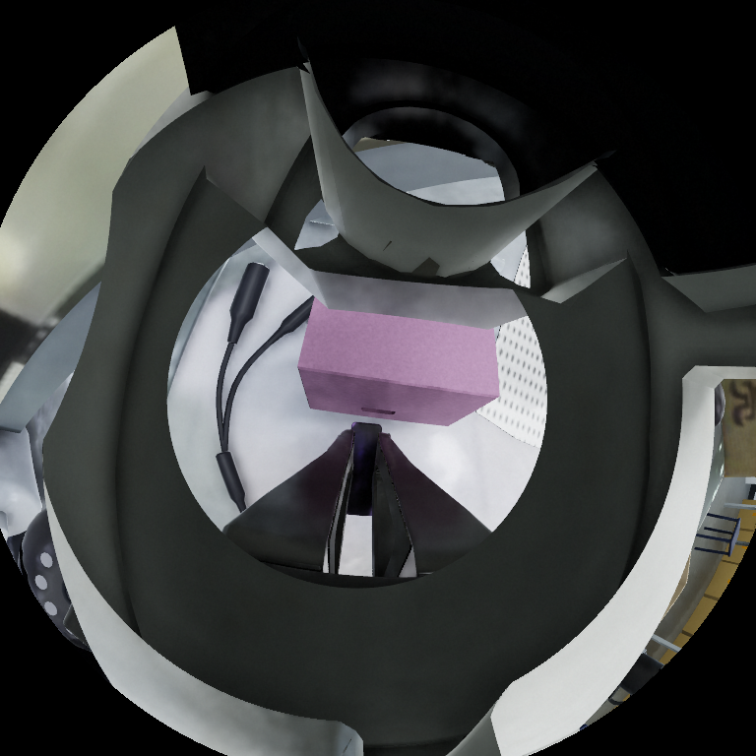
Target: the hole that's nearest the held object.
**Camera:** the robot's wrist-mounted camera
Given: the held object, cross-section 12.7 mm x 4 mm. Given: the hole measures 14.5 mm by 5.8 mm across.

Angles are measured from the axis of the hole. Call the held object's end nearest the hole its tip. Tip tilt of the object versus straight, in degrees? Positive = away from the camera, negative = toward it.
-9°
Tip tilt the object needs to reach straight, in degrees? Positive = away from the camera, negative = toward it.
+9°
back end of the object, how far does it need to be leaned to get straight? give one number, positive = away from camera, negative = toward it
-9°
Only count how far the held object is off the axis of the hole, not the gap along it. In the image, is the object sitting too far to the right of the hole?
No
